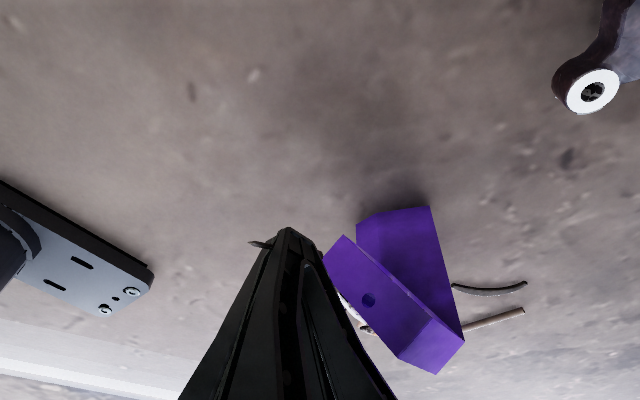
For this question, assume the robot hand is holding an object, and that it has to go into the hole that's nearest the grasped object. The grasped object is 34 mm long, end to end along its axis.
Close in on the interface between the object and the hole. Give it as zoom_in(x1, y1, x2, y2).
zoom_in(250, 170, 410, 330)
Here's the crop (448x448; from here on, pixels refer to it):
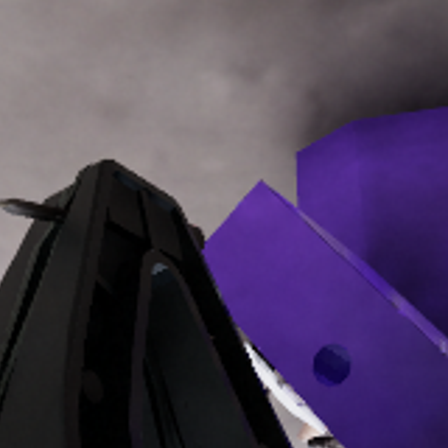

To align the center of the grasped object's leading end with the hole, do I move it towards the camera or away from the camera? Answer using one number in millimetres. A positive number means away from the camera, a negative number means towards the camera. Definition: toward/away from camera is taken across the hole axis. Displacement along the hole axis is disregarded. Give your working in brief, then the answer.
Leading end at (190, 241), hole at (331, 364)
Gap along the axis ≈ 30.4 mm
Pushed straight in, it lands at (311, 321)
Its miss has a component of 40.2 px away from the camera
Scale that way ≈ 6.28 px/mm
Offset = 40.2 / 6.28 = 6.4 mm
So: -6.4

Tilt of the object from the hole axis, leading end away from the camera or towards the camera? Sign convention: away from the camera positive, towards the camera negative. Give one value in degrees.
+9

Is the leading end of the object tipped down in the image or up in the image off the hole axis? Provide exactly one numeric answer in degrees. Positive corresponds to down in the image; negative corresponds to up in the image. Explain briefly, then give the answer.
Leading end at (190, 241)
30 mm back along its center line: (20, 207)
If it were straight, that would be at (24, 132)
The difference has a component of 65.3 px down in the image
At about 10.3 px/mm, that's 65.3 / 10.3 = 6.3 mm
Its tail end leans asin(6.3 / 30) = 12° that way, so its leading end points up in the image
So: -12

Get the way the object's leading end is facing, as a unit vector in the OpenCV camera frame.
[0.55, 0.23, 0.81]

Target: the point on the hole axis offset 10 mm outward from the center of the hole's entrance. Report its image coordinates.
(296, 342)

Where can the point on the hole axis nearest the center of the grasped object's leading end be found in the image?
(210, 289)
